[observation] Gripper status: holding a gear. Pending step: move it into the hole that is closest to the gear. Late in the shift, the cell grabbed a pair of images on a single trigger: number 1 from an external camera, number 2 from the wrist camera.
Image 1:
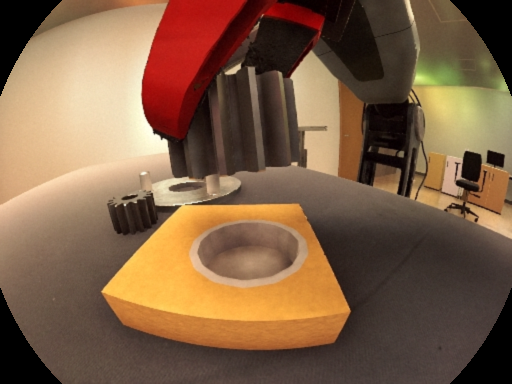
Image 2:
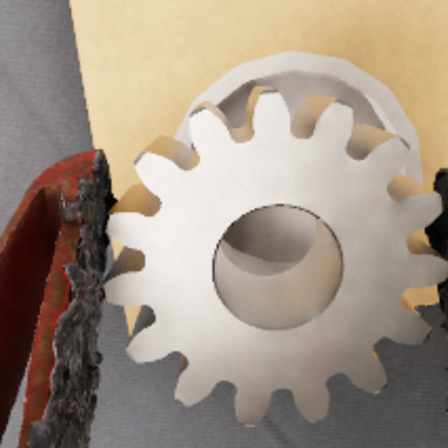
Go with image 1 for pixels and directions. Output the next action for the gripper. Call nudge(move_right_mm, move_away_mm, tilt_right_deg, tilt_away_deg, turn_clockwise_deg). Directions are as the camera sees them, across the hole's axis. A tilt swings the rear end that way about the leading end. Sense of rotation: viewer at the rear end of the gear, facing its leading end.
nudge(2.9, 6.8, 4, -2, 0)
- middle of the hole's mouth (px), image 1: [248, 244]
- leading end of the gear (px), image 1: [236, 164]
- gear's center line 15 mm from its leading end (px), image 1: [231, 120]
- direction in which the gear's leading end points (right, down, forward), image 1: [0.10, 0.96, 0.26]
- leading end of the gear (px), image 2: [266, 227]
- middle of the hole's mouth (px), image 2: [296, 182]
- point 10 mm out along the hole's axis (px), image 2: [300, 193]
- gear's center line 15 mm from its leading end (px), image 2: [272, 249]
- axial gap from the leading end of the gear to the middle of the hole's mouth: 36 mm
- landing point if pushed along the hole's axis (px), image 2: [259, 177]
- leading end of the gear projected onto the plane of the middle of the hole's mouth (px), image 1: [242, 254]
